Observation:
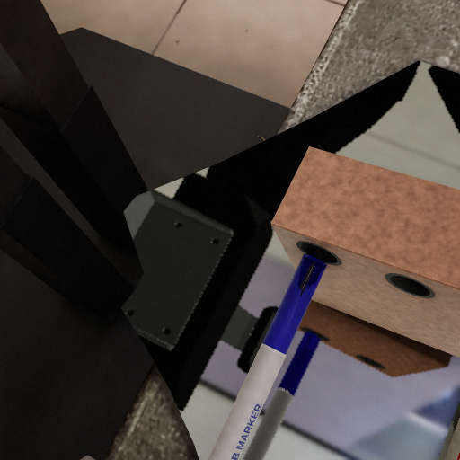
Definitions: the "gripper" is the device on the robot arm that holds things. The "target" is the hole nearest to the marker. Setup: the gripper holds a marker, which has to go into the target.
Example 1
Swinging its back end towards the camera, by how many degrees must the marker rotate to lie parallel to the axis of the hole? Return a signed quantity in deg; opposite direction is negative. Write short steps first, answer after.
If it were straight, the marker would be seen about 74° from end-on
It's seen about 82° from end-on
Its back end leans 82 - 74 = 8° away from the camera, so its leading end points towards the camera
Answer: 8
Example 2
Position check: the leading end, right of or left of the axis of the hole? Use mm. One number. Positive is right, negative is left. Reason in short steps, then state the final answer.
Leading end at (315,259), hole at (318,253)
Gap along the axis ≈ 2.2 mm
Pushed straight in, it lands at (317,254)
Its miss has a component of 0.6 px left
Scale that way ≈ 2.58 px/mm
Offset = 0.6 / 2.58 = 0.2 mm
Answer: -0.2
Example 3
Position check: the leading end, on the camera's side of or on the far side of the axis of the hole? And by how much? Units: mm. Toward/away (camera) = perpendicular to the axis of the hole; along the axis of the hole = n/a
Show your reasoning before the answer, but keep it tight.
Leading end at (315,259), hole at (318,253)
Gap along the axis ≈ 2.2 mm
Pushed straight in, it lands at (317,254)
Its miss has a component of 1.7 px away from the camera
Scale that way ≈ 0.74 px/mm
Offset = 1.7 / 0.74 = 2.3 mm
Answer: 2.3 mm to the far side
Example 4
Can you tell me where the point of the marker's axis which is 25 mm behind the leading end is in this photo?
(288,317)
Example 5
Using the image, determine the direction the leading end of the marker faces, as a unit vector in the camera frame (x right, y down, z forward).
[0.43, -0.89, 0.12]
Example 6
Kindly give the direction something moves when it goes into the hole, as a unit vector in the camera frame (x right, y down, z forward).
[0.44, -0.86, 0.27]
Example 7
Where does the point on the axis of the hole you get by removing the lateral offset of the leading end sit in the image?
(316,258)
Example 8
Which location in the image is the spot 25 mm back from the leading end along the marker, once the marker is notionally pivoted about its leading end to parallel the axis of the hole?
(288,316)
